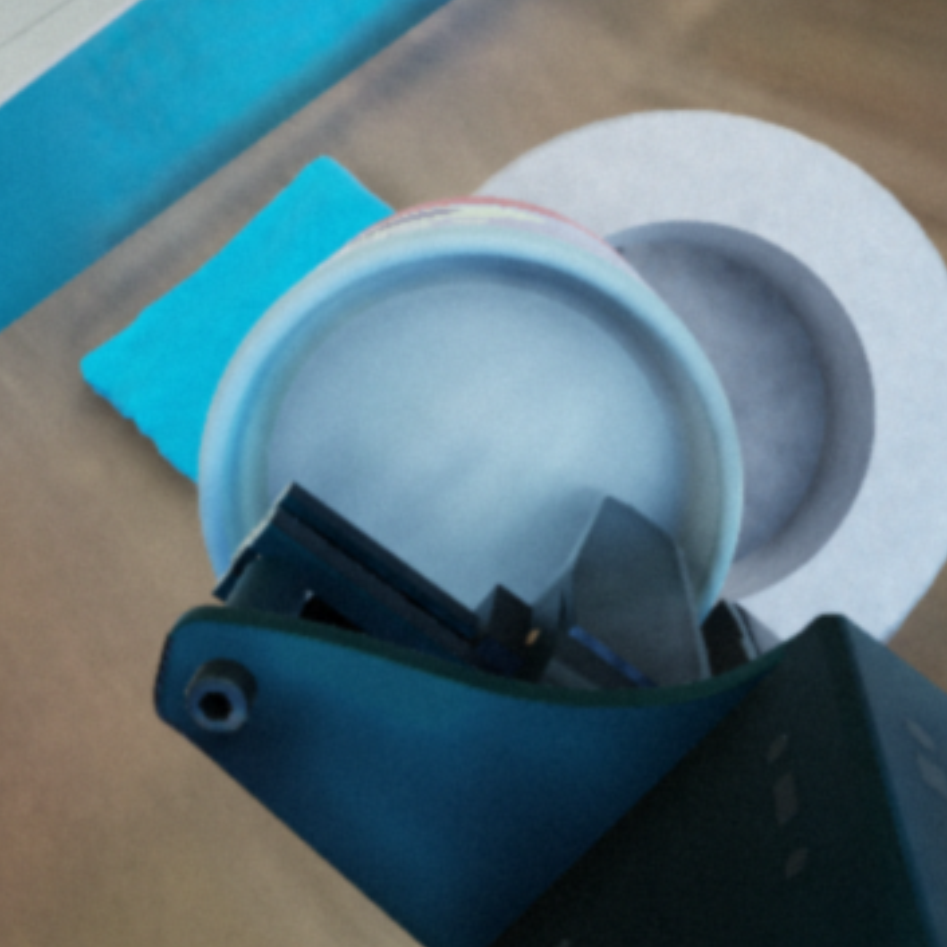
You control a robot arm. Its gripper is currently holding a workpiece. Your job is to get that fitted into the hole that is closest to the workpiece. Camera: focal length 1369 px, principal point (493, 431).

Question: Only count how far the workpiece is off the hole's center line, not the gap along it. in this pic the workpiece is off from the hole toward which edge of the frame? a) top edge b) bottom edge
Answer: a
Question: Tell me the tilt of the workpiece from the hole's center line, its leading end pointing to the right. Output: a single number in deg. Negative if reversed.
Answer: 1
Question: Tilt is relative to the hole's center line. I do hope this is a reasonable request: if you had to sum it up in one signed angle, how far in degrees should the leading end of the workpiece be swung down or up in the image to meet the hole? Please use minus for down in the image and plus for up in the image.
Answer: -14°
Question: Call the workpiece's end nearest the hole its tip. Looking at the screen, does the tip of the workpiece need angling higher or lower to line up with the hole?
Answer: Lower
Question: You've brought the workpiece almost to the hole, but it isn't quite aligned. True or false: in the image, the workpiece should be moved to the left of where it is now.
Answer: False
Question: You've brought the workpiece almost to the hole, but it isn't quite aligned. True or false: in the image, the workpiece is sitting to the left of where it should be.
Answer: True
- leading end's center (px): (477, 396)
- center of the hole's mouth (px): (682, 415)
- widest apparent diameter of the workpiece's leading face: 397 px
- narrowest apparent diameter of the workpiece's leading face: 383 px
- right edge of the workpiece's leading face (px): (676, 397)
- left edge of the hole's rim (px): (488, 415)
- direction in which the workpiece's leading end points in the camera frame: [0.01, -0.26, 0.97]
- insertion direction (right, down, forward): [-0.02, -0.02, 1.00]
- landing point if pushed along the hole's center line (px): (477, 396)
